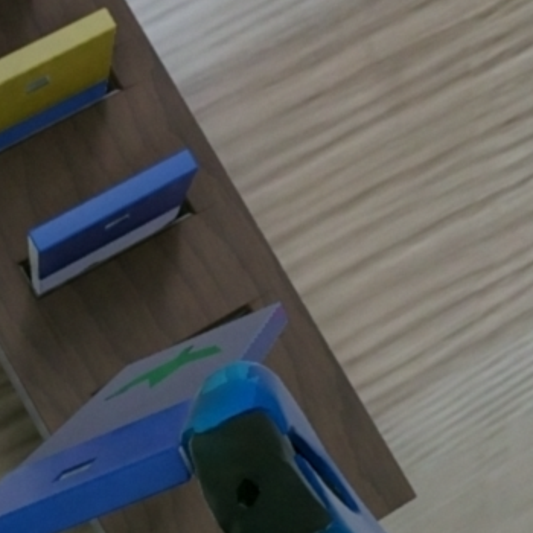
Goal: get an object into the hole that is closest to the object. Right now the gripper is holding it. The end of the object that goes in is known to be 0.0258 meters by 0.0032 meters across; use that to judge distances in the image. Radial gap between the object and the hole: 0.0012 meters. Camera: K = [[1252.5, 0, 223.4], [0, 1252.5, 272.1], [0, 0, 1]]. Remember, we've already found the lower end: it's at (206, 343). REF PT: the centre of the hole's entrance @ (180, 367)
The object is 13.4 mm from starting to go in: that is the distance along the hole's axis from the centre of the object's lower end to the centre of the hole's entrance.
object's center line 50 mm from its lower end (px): (125, 435)

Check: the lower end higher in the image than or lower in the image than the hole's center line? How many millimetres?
higher, 2 mm

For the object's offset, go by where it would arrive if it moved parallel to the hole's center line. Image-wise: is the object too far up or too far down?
Too far up
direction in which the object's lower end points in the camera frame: [0.17, -0.15, 0.97]

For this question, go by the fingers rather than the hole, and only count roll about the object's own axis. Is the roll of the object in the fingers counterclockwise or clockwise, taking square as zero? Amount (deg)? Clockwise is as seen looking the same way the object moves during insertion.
clockwise, 0.1 deg
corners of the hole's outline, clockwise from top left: (91, 394), (247, 306), (267, 340), (111, 430)
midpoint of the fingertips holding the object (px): (66, 388)

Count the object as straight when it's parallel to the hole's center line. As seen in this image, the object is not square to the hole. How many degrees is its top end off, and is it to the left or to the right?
17.0 degrees, to the left

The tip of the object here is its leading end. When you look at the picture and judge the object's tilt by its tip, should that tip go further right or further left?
The tip should go further left.

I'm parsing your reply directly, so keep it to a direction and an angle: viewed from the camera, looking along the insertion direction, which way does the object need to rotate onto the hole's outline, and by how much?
counterclockwise 6.2°
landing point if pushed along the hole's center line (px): (196, 354)

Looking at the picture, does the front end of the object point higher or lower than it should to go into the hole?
higher

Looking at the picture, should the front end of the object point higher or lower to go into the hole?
lower
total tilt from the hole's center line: 26.1 deg
